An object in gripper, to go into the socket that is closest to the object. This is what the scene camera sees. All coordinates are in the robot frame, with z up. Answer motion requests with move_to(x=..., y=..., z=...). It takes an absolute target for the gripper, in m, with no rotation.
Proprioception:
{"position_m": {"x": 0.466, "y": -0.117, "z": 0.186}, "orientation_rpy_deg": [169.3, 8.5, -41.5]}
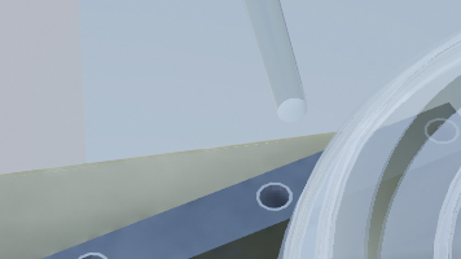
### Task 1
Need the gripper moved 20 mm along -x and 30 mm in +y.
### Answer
move_to(x=0.446, y=-0.087, z=0.186)
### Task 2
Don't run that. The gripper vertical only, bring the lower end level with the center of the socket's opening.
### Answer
move_to(x=0.466, y=-0.117, z=0.154)
